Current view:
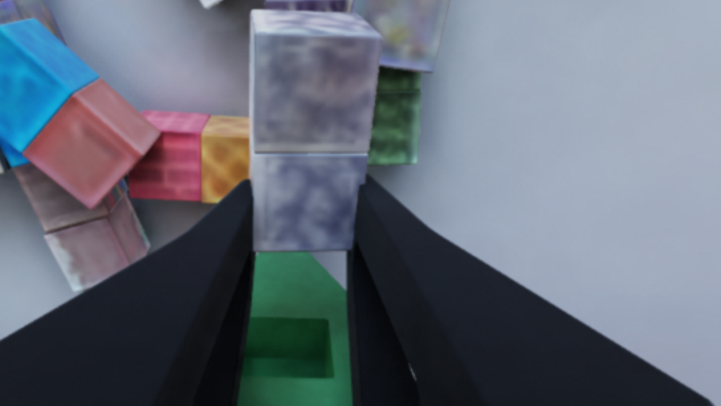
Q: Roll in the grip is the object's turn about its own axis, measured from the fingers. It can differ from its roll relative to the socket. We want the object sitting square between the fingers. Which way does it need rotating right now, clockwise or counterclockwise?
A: It needs rotating clockwise, by 7°.
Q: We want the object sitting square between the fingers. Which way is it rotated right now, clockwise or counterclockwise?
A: Right now it's rotated counterclockwise, by 7°.
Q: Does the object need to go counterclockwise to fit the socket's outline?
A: No
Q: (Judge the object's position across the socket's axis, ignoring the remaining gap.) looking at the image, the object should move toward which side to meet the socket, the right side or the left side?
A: the left side
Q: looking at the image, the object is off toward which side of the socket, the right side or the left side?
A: the right side
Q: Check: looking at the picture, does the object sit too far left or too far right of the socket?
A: Too far right
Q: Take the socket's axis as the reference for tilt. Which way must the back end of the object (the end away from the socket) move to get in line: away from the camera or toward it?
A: Away from the camera
